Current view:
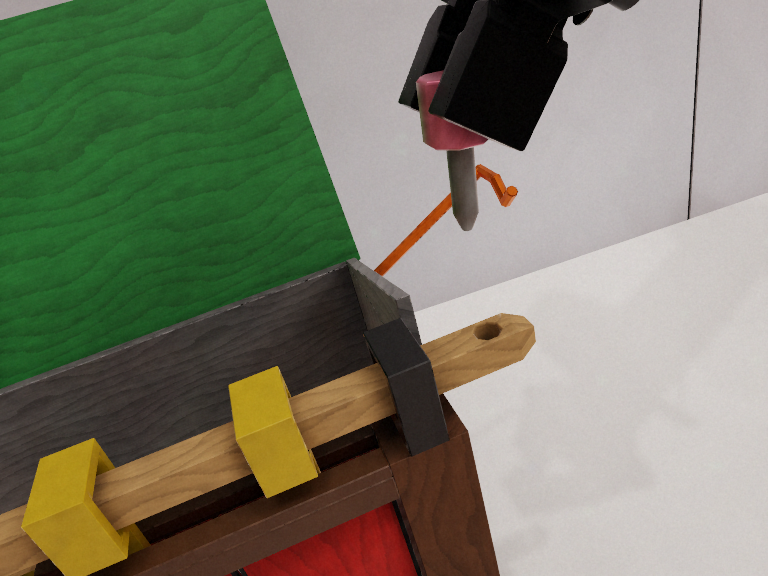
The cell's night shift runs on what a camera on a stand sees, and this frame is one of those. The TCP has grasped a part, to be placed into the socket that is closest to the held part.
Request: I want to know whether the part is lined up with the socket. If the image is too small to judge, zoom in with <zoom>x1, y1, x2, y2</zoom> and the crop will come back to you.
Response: <zoom>260, 60, 630, 430</zoom>
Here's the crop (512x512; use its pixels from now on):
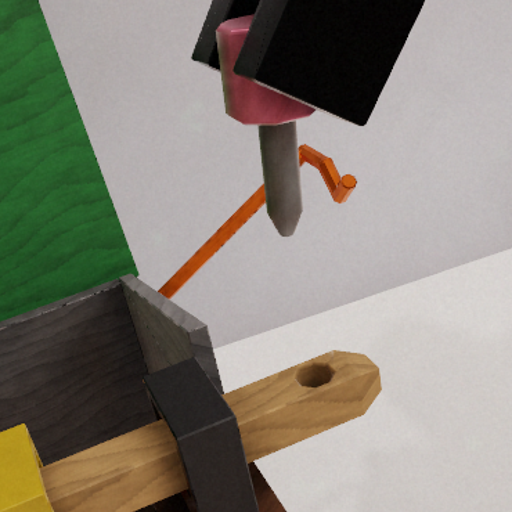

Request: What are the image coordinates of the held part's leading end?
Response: [287, 235]

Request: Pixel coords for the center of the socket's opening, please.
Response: [314, 374]

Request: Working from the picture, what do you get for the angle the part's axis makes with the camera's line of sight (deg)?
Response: 66

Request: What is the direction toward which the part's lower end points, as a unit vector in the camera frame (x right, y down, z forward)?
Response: [0.15, 0.87, 0.48]

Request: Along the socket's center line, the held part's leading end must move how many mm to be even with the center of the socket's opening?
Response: 26.9 mm

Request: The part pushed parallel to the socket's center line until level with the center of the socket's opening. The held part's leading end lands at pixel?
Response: [311, 373]

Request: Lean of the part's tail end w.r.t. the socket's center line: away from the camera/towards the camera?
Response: Away

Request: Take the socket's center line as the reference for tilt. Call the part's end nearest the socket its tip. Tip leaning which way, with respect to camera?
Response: Toward the camera.

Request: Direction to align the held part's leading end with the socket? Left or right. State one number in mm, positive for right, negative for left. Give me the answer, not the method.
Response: 0.4

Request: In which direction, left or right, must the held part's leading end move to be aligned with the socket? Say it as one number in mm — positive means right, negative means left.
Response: 0.4

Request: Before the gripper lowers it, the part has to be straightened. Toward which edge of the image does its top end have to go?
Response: Left

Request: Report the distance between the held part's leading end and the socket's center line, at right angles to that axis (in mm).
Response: 0.6
